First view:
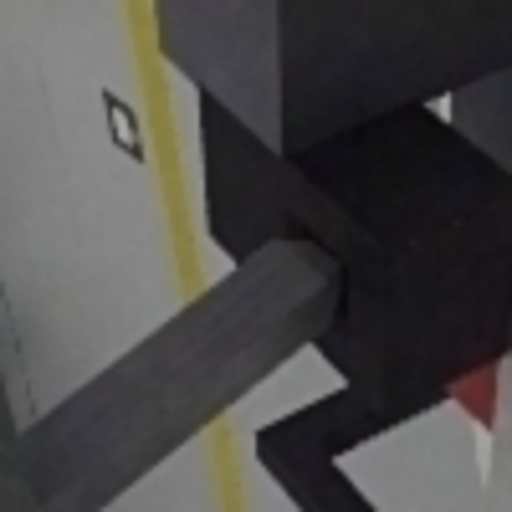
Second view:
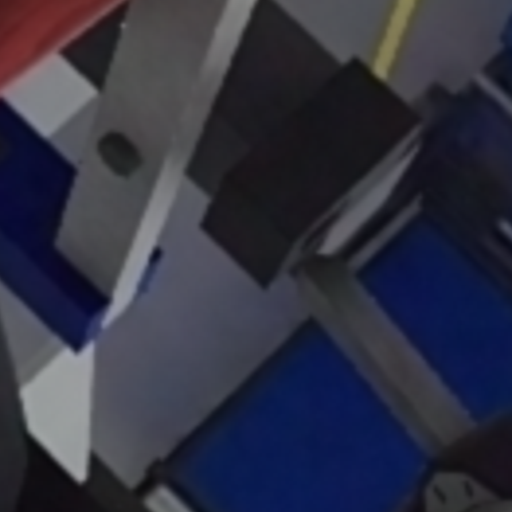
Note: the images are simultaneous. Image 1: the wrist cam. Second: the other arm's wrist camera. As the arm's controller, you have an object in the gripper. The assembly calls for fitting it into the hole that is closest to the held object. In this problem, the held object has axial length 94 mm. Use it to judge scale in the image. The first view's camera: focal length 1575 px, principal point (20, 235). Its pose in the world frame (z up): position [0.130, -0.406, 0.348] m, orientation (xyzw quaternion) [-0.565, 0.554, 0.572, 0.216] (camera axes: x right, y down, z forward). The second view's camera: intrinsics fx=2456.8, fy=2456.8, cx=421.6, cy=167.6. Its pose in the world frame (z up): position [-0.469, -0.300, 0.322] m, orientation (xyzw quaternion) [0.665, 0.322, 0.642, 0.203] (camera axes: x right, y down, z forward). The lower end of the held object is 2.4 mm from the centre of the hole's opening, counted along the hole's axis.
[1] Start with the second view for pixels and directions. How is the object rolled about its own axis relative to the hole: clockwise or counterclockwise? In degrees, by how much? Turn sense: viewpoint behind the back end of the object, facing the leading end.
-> 5 degrees clockwise

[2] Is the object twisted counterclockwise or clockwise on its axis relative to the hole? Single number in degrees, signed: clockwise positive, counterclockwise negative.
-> +5

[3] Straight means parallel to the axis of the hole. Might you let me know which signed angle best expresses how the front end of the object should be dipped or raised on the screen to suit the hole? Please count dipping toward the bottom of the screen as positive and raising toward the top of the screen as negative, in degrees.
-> +6°

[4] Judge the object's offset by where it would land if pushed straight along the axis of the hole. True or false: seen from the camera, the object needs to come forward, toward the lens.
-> True

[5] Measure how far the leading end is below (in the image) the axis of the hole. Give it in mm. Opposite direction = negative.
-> +8.2

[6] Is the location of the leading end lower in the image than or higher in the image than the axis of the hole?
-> lower

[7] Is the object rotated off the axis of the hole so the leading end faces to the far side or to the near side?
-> far side

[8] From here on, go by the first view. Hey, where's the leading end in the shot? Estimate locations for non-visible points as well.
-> (325, 263)

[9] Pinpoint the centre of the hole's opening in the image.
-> (316, 273)

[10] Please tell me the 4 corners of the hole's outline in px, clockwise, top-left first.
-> (287, 209), (345, 266), (344, 338), (288, 280)

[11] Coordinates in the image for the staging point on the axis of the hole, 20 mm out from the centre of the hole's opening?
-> (177, 339)

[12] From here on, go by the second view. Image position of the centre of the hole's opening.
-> (324, 225)

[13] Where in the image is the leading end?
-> (307, 263)

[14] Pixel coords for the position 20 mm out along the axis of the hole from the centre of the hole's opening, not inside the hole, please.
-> (393, 292)

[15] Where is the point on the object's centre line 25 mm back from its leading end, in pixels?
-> (381, 353)

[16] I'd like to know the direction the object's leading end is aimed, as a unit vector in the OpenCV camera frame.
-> [-0.62, -0.73, 0.27]

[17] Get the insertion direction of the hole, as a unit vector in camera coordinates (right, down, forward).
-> [-0.72, -0.68, 0.09]

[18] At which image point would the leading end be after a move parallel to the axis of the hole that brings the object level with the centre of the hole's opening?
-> (298, 255)

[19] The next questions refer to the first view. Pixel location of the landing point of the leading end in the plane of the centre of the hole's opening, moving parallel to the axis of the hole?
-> (343, 255)

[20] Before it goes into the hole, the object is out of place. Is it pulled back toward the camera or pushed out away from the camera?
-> Pulled back
